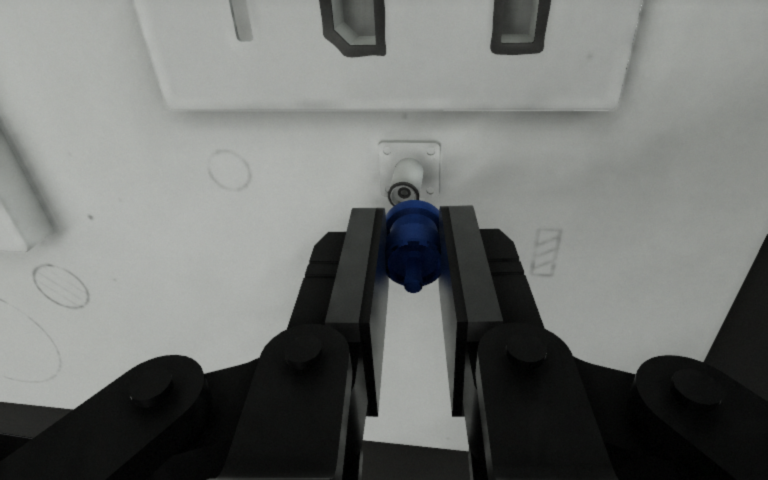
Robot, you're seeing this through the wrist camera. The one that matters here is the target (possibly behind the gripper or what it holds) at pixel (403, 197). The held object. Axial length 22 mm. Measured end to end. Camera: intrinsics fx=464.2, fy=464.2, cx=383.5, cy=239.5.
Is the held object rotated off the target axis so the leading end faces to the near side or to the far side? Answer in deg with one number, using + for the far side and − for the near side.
-1

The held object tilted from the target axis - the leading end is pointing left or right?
left

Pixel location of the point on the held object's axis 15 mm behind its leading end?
(414, 264)

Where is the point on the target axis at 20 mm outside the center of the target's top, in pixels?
(393, 239)

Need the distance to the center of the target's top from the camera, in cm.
12.2 cm

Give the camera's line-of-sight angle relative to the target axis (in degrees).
30

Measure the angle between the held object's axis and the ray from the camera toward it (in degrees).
34

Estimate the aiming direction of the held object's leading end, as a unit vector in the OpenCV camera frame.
[0.05, -0.59, 0.81]

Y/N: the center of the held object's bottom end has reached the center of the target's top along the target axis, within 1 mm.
no

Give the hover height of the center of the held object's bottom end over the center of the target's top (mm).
12.9

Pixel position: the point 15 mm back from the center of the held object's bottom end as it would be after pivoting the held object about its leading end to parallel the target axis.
(407, 262)

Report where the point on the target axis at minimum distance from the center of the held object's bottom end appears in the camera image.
(397, 223)

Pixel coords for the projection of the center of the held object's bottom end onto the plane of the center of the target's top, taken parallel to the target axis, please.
(418, 198)
